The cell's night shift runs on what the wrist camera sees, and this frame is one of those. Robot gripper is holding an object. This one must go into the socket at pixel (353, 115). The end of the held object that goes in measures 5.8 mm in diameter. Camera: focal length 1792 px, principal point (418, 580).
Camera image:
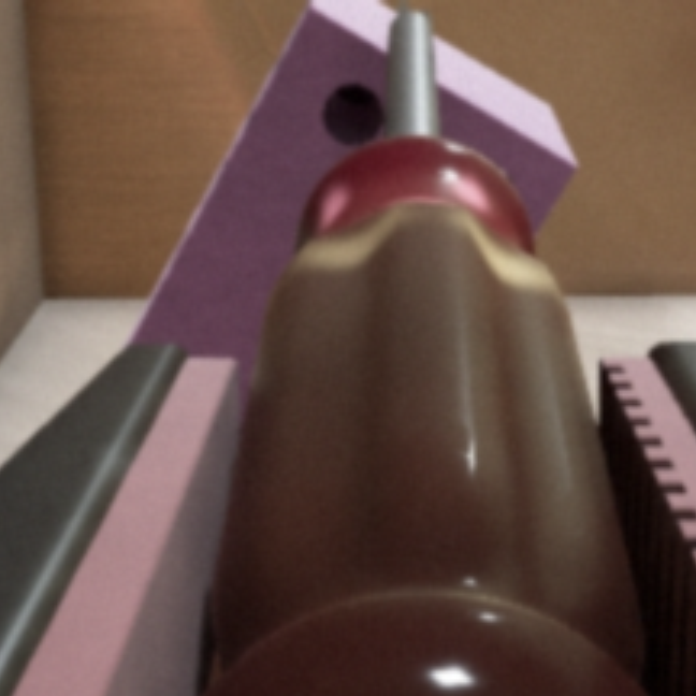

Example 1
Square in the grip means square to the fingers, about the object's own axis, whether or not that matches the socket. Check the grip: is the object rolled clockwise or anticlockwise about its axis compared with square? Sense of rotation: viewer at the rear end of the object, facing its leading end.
Clockwise

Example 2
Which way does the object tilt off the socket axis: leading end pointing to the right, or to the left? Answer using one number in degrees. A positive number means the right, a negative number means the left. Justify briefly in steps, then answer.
Leading end at (410, 19)
50 mm back along its center line: (411, 106)
If it were straight, that would be at (413, 74)
The difference has a component of 1.3 px to the left
At about 9.13 px/mm, that's 1.3 / 9.13 = 0.1 mm
Its rear end leans asin(0.1 / 50) = 0° that way
So: 0

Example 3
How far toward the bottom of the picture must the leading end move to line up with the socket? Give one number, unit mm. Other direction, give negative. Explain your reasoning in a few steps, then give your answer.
Leading end at (410, 19), socket at (353, 115)
Gap along the axis ≈ 15.5 mm
Pushed straight in, it lands at (409, 7)
Its miss has a component of 108.5 px toward the top of the picture
Scale that way ≈ 7.15 px/mm
Offset = 108.5 / 7.15 = 15.2 mm
So: 15.2

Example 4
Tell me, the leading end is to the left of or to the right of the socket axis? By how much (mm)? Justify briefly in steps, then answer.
Leading end at (410, 19), socket at (353, 115)
Gap along the axis ≈ 15.5 mm
Pushed straight in, it lands at (409, 7)
Its miss has a component of 57.5 px to the right
Scale that way ≈ 6.93 px/mm
Offset = 57.5 / 6.93 = 8.3 mm
So: Right, 8.3 mm

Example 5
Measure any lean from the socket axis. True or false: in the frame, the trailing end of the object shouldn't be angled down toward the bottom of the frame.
True

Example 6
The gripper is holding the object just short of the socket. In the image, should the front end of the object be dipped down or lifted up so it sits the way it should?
down

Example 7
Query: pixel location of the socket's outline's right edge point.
(383, 115)

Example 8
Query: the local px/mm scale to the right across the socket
6.9

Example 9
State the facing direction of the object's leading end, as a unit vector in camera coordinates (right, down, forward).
[-0.01, -0.47, 0.88]
